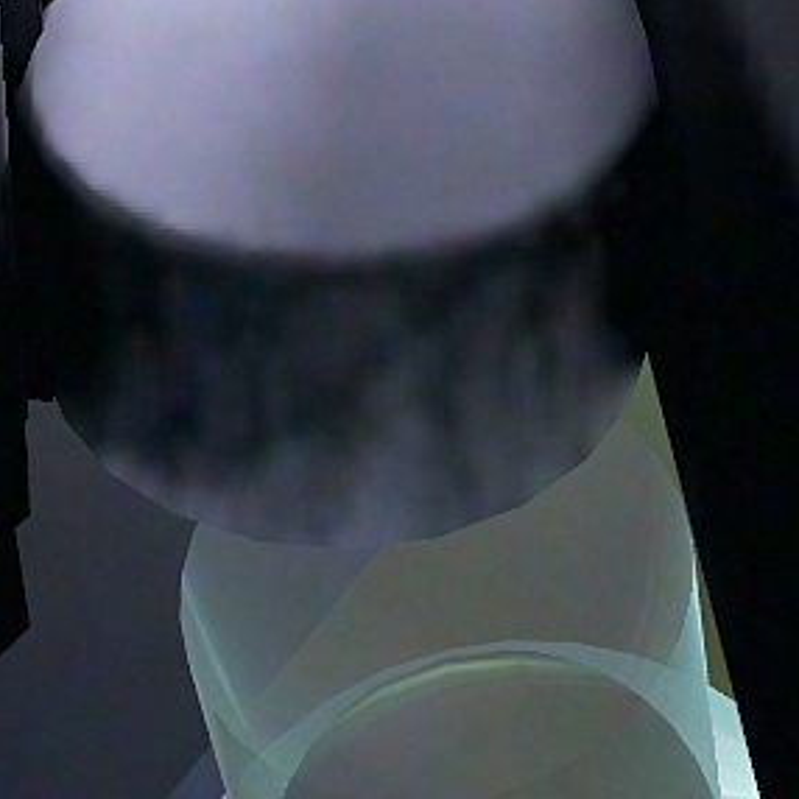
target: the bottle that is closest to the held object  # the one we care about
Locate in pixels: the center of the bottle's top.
[433, 557]

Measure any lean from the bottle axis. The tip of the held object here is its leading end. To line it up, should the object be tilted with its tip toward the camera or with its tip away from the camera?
Tilt it 2° with its tip toward the camera.

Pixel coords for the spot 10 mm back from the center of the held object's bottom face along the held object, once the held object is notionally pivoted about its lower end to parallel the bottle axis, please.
[305, 121]

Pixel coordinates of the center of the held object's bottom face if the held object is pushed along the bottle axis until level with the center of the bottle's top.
[385, 506]

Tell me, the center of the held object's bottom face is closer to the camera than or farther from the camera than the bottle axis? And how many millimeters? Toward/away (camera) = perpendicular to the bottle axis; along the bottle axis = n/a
farther, 3.2 mm

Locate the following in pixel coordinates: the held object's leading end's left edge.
[41, 348]

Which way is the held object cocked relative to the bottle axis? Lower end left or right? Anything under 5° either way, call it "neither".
left

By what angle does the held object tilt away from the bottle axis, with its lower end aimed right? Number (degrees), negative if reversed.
-8

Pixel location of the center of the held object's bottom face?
[345, 313]

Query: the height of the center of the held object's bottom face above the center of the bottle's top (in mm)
11.4 mm

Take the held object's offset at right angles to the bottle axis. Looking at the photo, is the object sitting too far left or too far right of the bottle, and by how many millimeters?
Too far left, 1.6 mm
